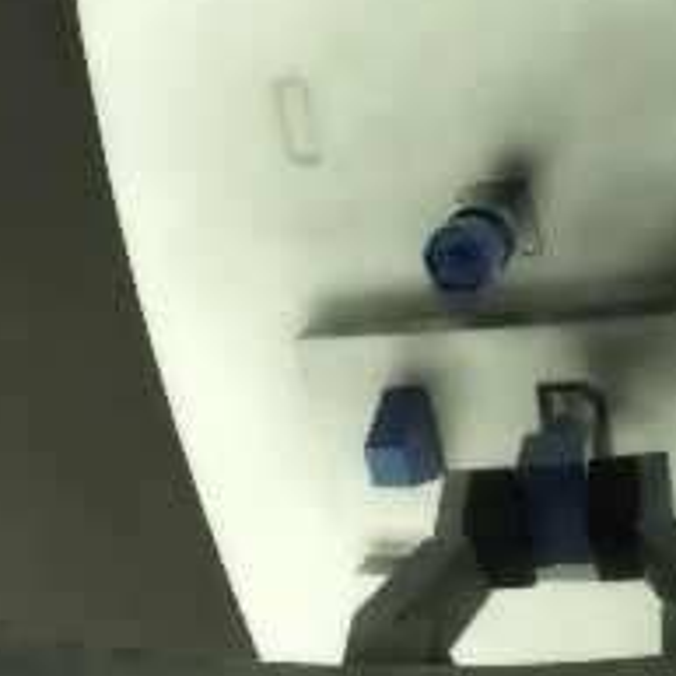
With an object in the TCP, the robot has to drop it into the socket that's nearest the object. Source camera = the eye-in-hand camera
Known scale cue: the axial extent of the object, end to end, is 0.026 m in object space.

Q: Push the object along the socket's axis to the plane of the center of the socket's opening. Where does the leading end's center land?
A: (579, 429)
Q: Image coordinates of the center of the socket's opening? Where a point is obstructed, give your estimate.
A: (576, 429)
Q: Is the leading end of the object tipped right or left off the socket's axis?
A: left
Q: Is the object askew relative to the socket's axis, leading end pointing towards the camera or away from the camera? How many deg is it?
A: away, 5°
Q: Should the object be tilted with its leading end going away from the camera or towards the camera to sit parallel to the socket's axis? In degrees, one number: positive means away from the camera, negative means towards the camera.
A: -5
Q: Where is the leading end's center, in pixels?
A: (569, 453)
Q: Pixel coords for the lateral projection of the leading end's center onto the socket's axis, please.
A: (566, 453)
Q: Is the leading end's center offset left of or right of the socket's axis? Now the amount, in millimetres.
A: right, 1 mm
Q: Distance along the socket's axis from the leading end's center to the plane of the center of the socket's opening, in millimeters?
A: 11 mm
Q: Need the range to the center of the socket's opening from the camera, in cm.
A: 19.1 cm
